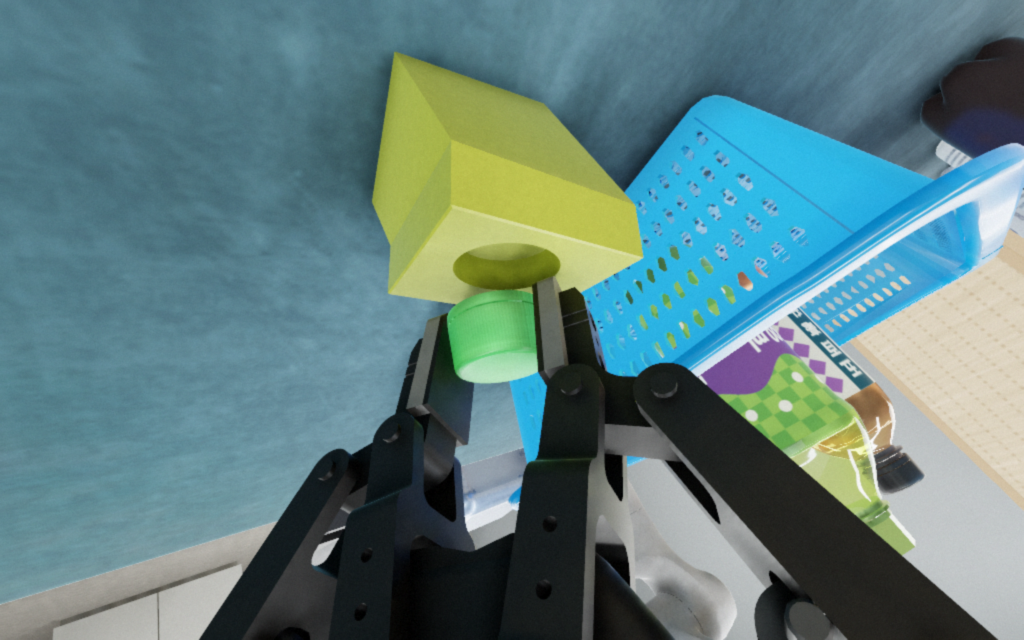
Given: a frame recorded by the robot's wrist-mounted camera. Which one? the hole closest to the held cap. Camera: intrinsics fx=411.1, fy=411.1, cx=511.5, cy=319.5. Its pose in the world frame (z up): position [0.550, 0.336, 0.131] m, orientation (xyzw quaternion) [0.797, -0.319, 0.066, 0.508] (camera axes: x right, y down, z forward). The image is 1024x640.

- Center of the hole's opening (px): (506, 269)

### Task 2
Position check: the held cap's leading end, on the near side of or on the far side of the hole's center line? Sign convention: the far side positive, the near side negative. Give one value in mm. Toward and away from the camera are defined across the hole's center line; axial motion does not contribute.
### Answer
10.4

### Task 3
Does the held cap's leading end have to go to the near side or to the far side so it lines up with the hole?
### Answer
Near side
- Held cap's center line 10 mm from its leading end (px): (500, 342)

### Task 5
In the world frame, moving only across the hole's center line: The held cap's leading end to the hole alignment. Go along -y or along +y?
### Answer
+y

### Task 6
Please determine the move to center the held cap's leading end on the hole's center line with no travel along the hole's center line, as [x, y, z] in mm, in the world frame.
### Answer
[7.3, 7.5, 3.7]
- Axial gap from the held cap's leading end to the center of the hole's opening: 10.4 mm
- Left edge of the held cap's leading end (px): (447, 320)

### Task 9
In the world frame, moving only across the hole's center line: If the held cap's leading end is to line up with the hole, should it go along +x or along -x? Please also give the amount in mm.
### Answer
7.3 mm +x

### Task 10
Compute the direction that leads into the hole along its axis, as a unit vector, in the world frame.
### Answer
[0.45, 0.01, -0.90]
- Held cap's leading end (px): (495, 313)

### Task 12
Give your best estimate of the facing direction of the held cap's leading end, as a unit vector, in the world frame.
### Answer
[0.30, -0.04, -0.95]

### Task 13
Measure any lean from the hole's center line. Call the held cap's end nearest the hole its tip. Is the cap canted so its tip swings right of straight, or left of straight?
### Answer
Left

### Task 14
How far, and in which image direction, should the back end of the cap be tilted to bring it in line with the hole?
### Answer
7° to the left

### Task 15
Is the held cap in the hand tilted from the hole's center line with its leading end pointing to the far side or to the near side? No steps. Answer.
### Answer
Far side

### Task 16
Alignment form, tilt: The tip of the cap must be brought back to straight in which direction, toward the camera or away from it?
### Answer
The tip must be brought back 7° toward the camera.
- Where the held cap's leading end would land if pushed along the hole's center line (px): (494, 283)
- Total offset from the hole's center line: 11.1 mm
